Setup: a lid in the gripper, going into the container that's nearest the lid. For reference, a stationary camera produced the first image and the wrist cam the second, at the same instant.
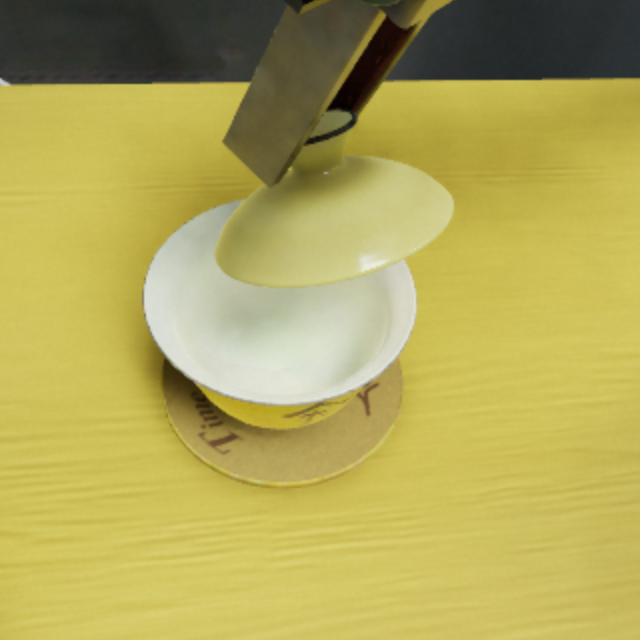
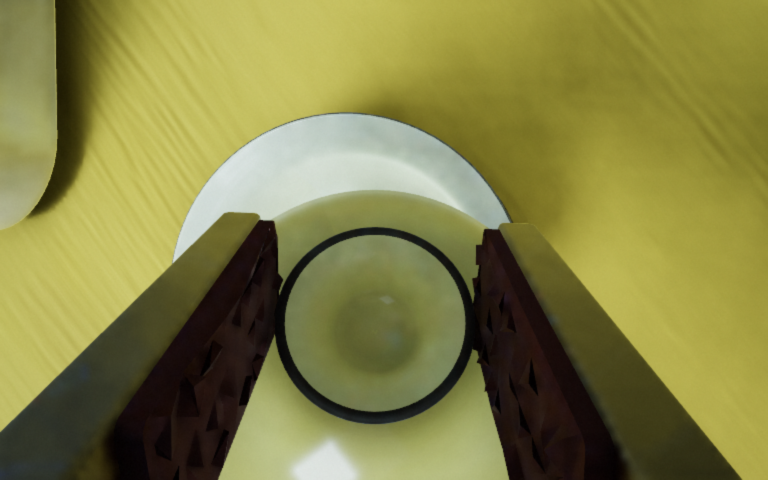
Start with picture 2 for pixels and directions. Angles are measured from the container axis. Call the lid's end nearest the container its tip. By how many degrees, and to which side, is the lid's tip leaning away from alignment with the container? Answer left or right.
8 degrees, left
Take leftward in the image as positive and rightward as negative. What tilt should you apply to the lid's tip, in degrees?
-8°
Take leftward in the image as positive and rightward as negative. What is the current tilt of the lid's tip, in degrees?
8°
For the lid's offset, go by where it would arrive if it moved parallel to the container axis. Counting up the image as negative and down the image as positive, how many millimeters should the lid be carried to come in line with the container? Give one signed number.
-9.8 mm
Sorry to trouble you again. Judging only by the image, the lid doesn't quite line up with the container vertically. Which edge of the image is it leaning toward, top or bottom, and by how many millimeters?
Bottom, 9.8 mm
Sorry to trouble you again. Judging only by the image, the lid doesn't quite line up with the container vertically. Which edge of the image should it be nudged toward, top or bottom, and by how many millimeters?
Top, 9.8 mm
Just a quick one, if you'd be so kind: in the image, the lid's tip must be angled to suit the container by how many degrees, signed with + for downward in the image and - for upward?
-24°
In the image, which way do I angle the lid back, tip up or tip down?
Tip up
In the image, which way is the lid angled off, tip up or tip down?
Tip down
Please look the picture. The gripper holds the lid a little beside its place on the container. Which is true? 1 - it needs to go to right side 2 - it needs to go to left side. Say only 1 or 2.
2
